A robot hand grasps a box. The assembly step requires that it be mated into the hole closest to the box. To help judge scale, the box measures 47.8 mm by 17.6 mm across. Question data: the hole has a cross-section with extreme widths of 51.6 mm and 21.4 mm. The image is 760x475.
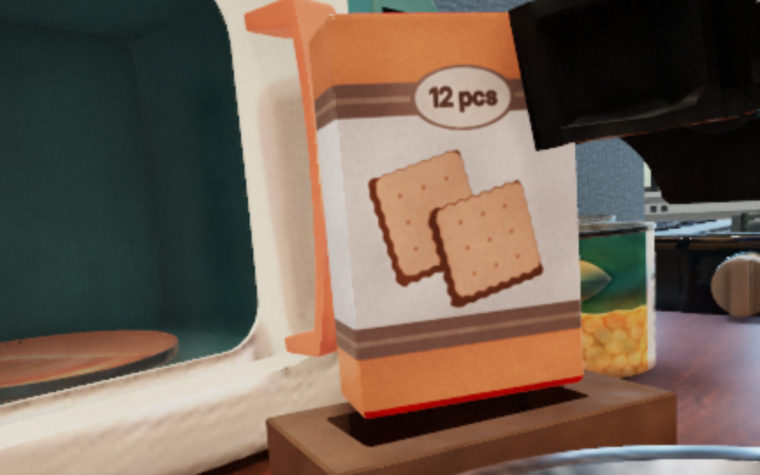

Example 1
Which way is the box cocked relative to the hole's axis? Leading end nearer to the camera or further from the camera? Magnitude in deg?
0.6° further

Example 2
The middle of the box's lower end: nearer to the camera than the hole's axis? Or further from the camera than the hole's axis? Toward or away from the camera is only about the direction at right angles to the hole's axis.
further

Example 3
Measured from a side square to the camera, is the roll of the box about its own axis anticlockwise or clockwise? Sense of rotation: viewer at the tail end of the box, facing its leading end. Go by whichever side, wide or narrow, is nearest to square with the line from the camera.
anticlockwise

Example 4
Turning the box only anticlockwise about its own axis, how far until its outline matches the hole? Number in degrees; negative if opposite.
9.1
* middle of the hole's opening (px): [459, 407]
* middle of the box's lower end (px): [462, 391]
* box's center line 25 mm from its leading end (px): [454, 272]
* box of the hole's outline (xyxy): [323, 376, 592, 447]
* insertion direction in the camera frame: [0.07, 0.99, 0.15]
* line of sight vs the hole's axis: 73.2°
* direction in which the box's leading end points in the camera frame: [0.08, 0.98, 0.16]
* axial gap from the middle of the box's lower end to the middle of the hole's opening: 2.8 mm
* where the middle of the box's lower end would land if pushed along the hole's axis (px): [462, 404]
